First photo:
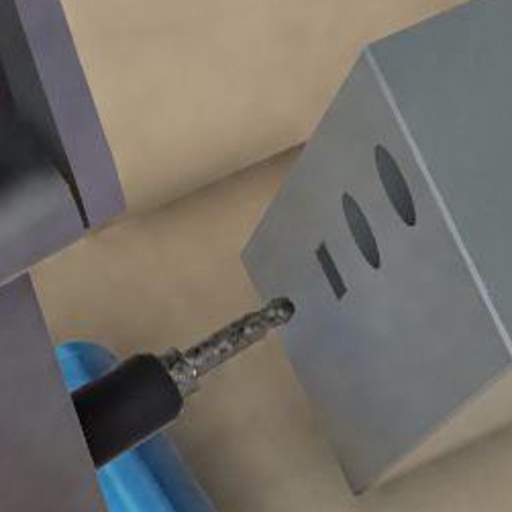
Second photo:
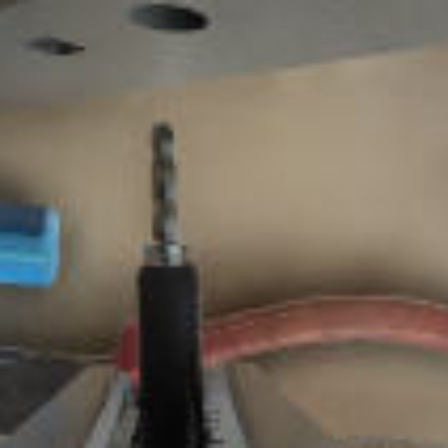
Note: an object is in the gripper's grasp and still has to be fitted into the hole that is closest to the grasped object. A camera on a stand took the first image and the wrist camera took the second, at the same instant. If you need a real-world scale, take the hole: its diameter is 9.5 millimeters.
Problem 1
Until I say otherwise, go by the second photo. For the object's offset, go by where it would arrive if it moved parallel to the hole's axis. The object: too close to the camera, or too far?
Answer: Too far
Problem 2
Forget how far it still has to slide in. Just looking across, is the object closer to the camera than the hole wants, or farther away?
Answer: farther away
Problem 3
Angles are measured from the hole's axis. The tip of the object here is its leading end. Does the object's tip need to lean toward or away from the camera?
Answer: It needs to lean away from the camera.
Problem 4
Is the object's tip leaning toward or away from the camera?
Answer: It's leaning toward the camera.
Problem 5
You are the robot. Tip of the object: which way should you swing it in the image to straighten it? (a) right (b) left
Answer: a
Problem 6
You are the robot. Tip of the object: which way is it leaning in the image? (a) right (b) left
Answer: b
